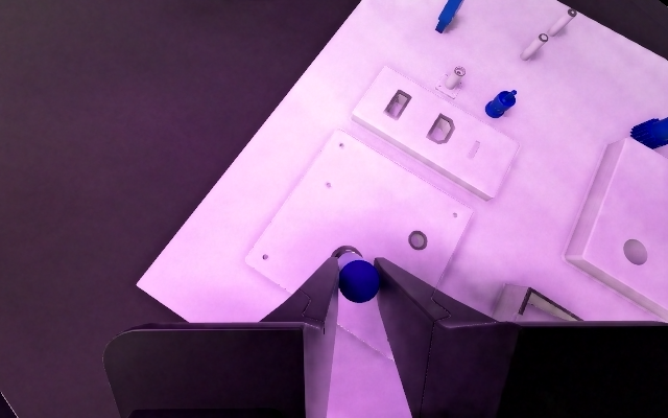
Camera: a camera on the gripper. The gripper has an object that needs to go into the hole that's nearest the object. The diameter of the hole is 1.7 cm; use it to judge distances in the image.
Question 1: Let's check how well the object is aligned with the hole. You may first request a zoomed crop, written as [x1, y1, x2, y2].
[300, 200, 410, 310]
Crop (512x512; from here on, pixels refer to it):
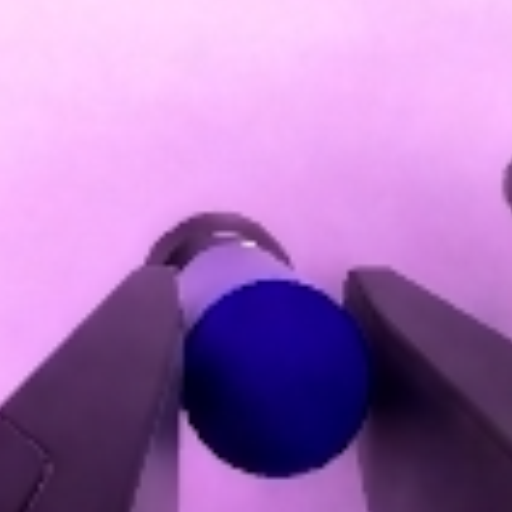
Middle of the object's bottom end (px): (234, 308)
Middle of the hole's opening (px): (218, 295)
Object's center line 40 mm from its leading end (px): (266, 360)
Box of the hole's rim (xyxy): [155, 231, 280, 359]
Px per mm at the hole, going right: 7.3
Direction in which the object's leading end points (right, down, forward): [-0.01, 0.11, 0.99]
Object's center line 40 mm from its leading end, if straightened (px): (291, 313)
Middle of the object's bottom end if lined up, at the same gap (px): (230, 295)
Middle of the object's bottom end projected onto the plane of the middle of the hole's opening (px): (222, 306)
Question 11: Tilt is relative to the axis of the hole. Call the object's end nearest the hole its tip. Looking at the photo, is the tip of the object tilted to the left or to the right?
To the right.
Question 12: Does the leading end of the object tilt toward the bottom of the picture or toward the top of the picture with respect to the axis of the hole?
Up
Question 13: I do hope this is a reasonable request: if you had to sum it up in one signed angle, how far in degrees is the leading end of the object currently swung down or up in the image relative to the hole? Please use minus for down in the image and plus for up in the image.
+6°
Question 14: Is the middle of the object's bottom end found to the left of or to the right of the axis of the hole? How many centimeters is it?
Right, 0.1 cm
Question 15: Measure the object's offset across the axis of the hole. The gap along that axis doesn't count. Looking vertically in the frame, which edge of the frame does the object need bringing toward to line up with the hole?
The top edge
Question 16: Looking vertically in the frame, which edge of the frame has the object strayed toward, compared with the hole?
The bottom edge
